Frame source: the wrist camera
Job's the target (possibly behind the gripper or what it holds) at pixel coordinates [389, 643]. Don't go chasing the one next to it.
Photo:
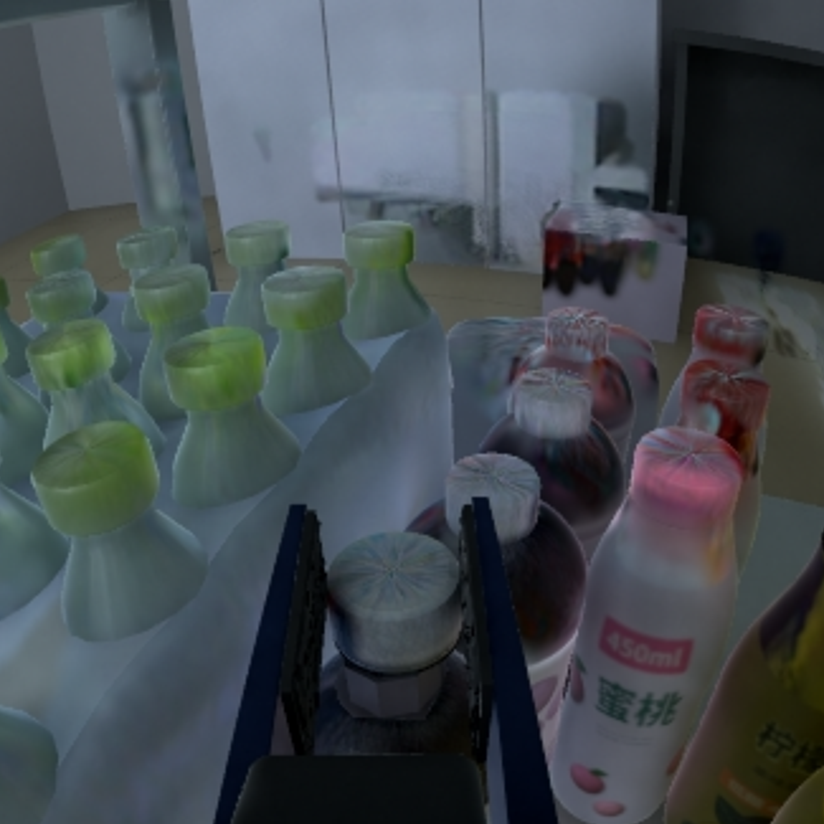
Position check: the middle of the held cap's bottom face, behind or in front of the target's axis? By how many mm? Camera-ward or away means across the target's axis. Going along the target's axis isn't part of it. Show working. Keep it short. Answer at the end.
Bottom at [397, 626], target at [389, 643]
Gap along the axis ≈ 11.5 mm
Pushed straight on, it lands at [400, 656]
Its miss has a component of 14.0 px toward the viewer
Scale that way ≈ 2.89 px/mm
Offset = 14.0 / 2.89 = 4.8 mm
=> 4.8 mm in front
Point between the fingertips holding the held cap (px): [391, 548]
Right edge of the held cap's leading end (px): [462, 619]
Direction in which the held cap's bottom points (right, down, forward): [0.07, 0.74, 0.67]
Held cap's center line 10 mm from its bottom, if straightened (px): [394, 597]
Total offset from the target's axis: 5.5 mm
